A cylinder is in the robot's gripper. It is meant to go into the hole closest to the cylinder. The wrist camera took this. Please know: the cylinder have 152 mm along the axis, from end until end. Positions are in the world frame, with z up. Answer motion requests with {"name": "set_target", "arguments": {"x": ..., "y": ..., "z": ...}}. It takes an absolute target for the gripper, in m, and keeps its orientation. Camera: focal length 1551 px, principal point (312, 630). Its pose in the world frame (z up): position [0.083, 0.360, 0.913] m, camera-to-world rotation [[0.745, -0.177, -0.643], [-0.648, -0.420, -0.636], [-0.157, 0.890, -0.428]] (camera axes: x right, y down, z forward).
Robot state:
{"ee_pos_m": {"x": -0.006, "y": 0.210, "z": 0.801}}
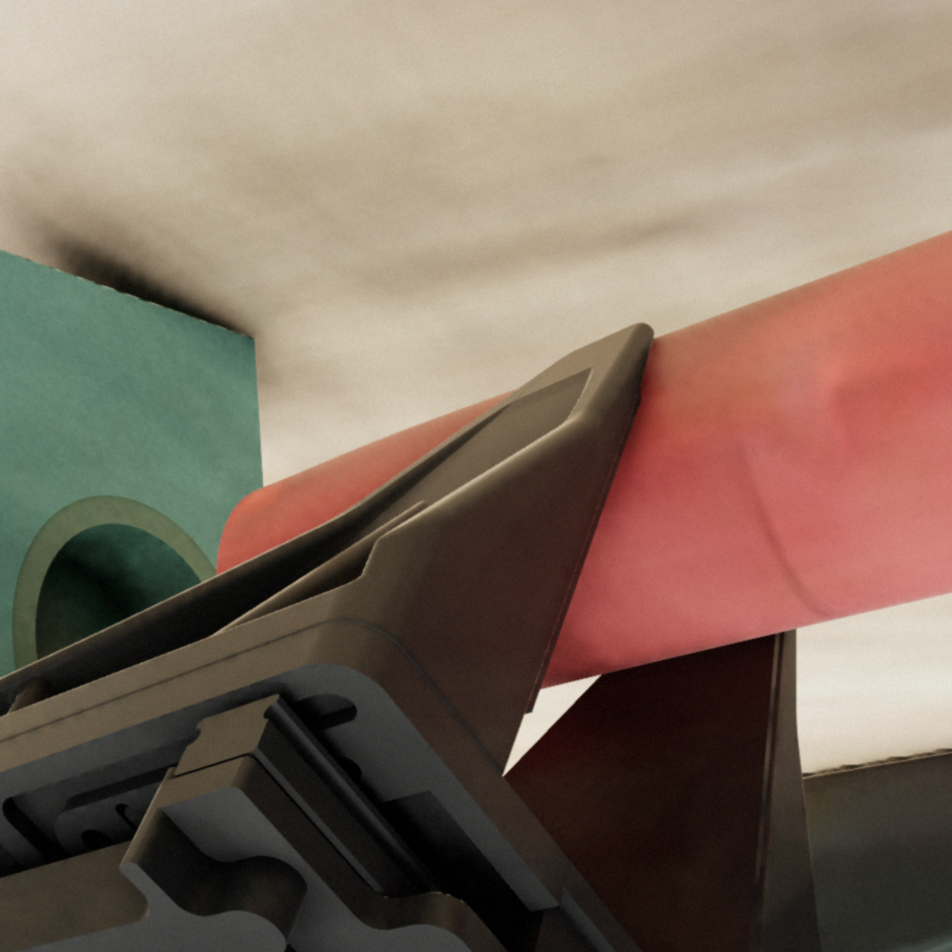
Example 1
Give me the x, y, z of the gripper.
{"x": -0.006, "y": 0.210, "z": 0.801}

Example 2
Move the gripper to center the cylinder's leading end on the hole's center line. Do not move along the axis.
{"name": "set_target", "arguments": {"x": -0.006, "y": 0.211, "z": 0.802}}
